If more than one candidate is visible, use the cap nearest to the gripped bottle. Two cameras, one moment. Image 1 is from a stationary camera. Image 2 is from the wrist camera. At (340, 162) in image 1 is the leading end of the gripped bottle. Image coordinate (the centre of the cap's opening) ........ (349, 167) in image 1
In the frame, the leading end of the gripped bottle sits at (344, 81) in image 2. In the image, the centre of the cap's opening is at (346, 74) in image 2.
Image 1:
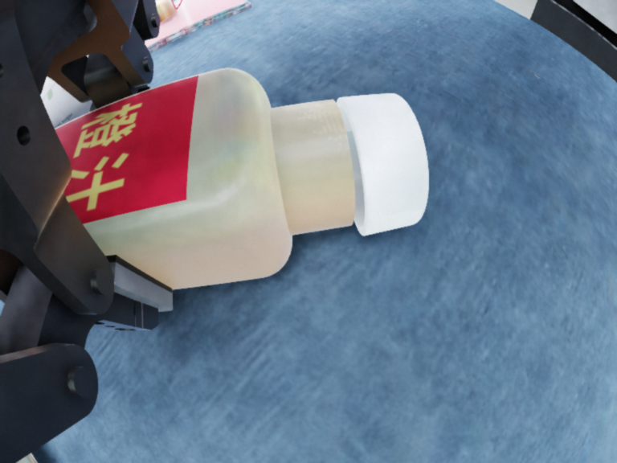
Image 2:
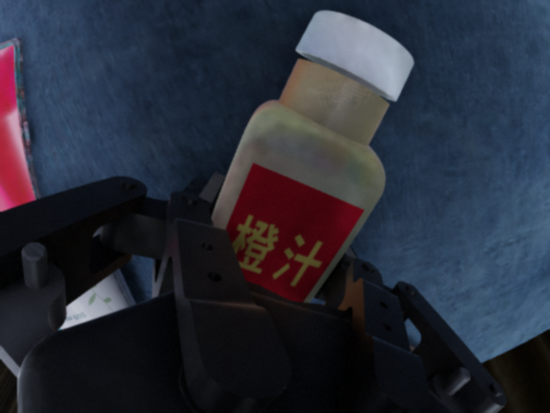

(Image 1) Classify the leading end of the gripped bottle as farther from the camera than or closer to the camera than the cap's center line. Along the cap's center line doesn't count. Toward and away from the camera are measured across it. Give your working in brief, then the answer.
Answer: Image 1: leading end at (340, 162), cap at (349, 167)
Image 2: leading end at (344, 81), cap at (346, 74)
Let g be the gap along the axis, d the offset away from image 1's camera, and s the offset downward in image 1
s ≈ -1.6 mm
In image 1 it looks 2.4 mm out along the axis: 0.99 g + 0.14 d = 2.4
In image 2 it looks 0.3 mm across the axis (right is positive): -0.72 d + 0.69 s = 0.3
Solving: g = 2.7 mm, d = -2.0 mm
So: closer
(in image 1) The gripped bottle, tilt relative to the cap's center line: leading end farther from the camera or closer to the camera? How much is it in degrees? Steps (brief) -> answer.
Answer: Leading end at (340, 162)
50 mm back along its center line: (168, 194)
If it were straight, that would be at (171, 197)
The difference has a component of 3.1 px closer to the camera
At about 1.5 px/mm, that's 3.1 / 1.5 = 2.1 mm
Its tail end leans asin(2.1 / 50) = 2° that way, so its leading end points farther from the camera
So: 2° farther
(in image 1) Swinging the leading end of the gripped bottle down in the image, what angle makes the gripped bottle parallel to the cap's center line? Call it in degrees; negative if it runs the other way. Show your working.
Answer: Leading end at (340, 162)
50 mm back along its center line: (168, 194)
If it were straight, that would be at (171, 197)
The difference has a component of 4.6 px up in the image
At about 3.39 px/mm, that's 4.6 / 3.39 = 1.4 mm
Its tail end leans asin(1.4 / 50) = 2° that way, so its leading end points down in the image
So: -2
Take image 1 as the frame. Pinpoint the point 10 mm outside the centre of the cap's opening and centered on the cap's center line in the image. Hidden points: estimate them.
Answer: (314, 173)
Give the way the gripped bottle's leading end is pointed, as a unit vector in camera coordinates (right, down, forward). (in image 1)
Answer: [0.99, -0.16, 0.01]
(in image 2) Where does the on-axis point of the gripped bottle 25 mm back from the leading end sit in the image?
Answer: (313, 143)
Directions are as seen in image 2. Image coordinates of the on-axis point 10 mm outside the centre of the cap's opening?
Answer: (333, 99)
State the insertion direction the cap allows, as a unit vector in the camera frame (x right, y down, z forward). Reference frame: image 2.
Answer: [0.40, -0.80, -0.45]
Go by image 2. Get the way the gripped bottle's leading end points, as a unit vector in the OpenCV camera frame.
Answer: [0.40, -0.82, -0.41]
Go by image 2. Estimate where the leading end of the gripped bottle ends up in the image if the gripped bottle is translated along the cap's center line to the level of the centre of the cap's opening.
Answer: (347, 74)
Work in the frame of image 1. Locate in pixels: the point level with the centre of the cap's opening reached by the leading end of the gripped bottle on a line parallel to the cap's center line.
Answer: (349, 161)
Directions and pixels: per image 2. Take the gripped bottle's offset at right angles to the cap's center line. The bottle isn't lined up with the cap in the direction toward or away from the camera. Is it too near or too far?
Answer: Too near
